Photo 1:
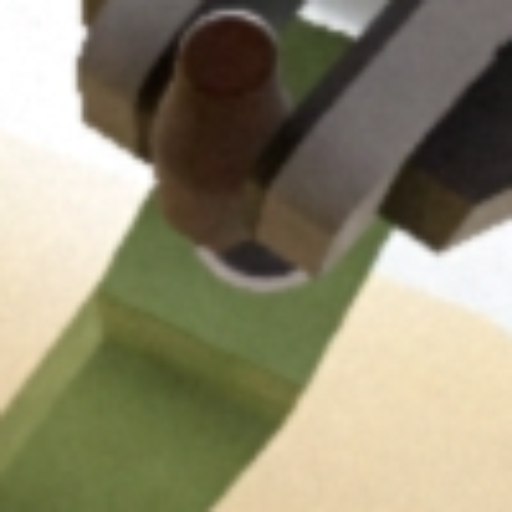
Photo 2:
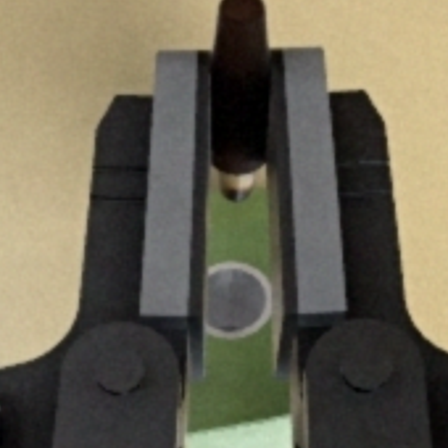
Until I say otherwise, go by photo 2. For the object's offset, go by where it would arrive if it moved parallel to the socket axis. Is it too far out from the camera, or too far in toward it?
Too far out from the camera, 7.9 mm.
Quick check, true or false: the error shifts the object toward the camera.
False
